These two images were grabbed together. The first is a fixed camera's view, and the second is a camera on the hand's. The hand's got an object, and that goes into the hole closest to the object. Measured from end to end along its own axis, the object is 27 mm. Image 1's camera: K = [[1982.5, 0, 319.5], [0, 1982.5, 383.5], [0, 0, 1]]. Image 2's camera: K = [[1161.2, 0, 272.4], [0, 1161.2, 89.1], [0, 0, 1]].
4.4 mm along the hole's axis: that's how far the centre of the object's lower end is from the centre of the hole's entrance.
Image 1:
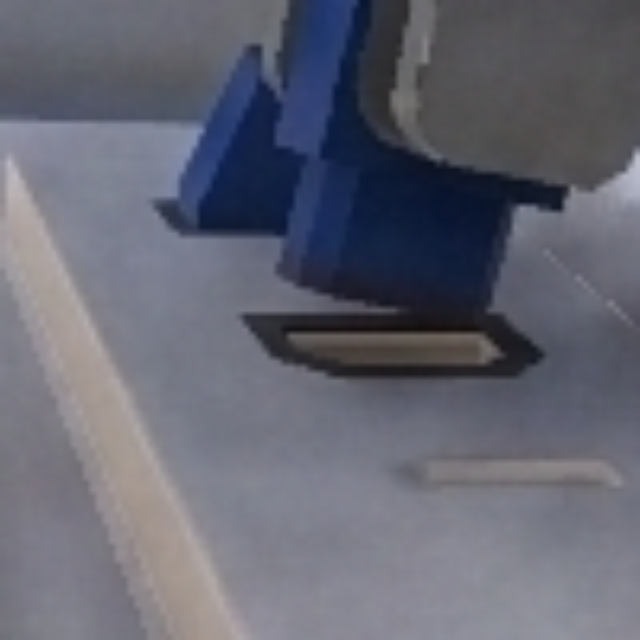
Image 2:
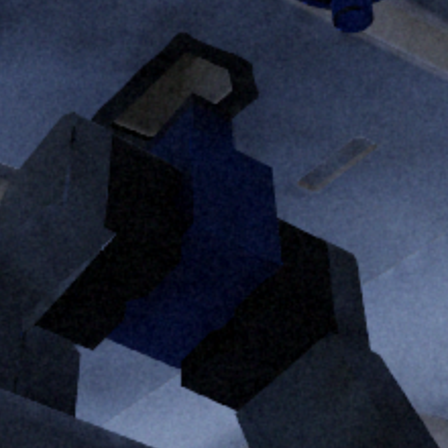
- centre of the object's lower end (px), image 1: (384, 302)
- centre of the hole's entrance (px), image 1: (400, 344)
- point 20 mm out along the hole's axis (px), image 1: (427, 108)
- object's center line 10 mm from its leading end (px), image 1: (413, 182)
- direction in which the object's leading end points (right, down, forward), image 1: [-0.23, 0.96, 0.17]
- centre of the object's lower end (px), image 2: (182, 146)
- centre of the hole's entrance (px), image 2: (178, 103)
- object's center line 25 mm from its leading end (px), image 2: (184, 288)
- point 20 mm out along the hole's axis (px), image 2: (179, 232)
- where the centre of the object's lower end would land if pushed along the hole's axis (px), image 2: (181, 119)
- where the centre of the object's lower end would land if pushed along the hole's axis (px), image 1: (378, 354)

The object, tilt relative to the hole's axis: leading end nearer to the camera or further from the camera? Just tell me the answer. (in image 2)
further

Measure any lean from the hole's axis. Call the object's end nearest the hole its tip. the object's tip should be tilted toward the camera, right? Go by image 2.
yes

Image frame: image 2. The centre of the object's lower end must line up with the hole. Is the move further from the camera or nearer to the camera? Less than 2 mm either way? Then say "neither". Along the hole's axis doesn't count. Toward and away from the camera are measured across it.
nearer

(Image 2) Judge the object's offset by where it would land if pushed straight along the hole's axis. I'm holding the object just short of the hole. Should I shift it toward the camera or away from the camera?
I should shift it toward the camera.

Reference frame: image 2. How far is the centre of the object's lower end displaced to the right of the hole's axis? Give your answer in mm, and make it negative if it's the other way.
0.4

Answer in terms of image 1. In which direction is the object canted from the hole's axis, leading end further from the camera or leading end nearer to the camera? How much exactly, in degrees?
nearer, 11°

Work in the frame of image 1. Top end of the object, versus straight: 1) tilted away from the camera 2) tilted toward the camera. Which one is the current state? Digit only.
1
